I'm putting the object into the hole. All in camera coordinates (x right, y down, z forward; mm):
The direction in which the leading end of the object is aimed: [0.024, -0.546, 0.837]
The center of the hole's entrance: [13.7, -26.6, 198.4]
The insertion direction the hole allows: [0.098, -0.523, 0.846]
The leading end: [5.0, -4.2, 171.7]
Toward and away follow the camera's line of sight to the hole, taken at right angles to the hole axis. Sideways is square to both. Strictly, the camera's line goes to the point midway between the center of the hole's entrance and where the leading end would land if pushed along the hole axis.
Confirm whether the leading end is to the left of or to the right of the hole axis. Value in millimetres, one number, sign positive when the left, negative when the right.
5

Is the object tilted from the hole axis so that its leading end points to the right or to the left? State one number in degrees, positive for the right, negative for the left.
-4

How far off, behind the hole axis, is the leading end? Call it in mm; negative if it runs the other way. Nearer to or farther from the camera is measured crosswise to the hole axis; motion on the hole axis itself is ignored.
5

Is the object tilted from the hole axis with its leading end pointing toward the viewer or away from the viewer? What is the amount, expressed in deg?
1° toward
